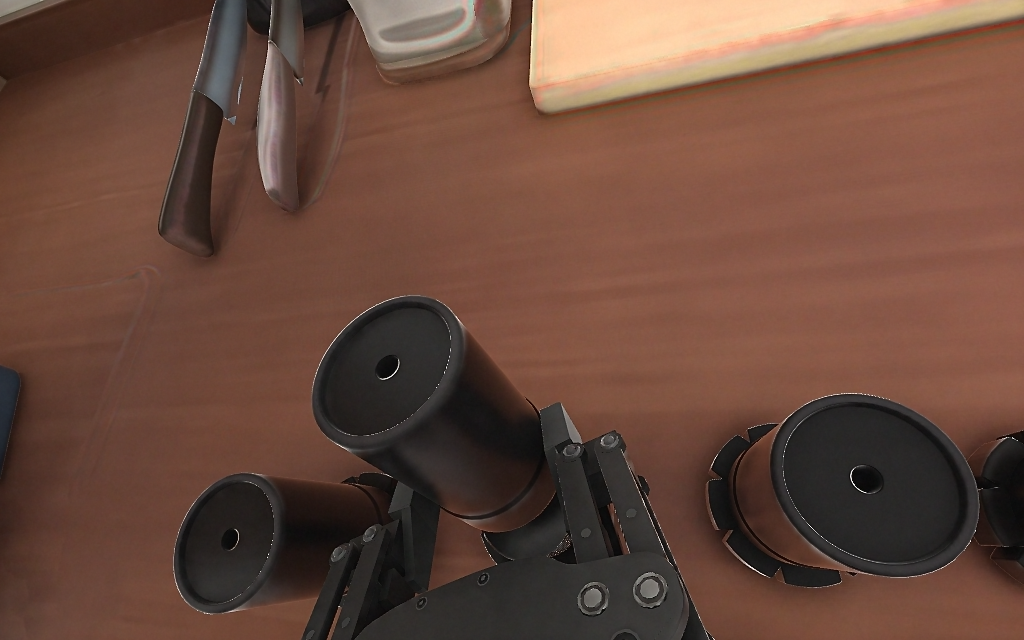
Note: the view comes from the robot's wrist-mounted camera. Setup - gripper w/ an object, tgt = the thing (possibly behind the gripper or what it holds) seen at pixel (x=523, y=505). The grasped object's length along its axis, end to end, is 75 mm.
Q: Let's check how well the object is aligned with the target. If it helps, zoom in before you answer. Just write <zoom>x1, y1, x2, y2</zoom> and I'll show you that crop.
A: <zoom>320, 260, 660, 600</zoom>
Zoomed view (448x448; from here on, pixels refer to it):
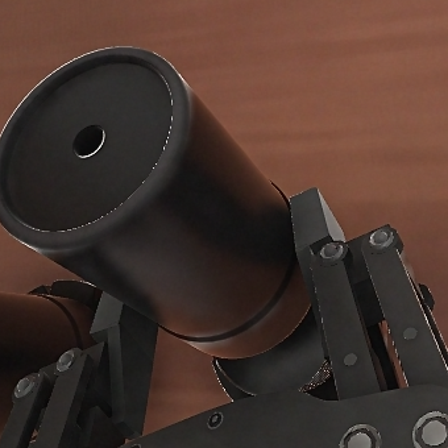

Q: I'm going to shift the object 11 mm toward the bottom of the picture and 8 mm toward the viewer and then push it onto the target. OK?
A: No. Tilt the object's tail end 9° toward the bottom of the picture and 8° toward the viewer, pivoting on its leading end. Then make that move, and slide it straight on.

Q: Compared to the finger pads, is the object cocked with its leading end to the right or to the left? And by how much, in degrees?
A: 2° left

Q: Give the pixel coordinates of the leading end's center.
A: (241, 272)

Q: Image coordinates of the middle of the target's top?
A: (268, 324)

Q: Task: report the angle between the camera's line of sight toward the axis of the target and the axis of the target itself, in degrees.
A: 15

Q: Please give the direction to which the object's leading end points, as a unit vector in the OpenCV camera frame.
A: [0.36, 0.55, 0.75]

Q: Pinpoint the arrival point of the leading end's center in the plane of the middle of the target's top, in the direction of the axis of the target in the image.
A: (252, 276)
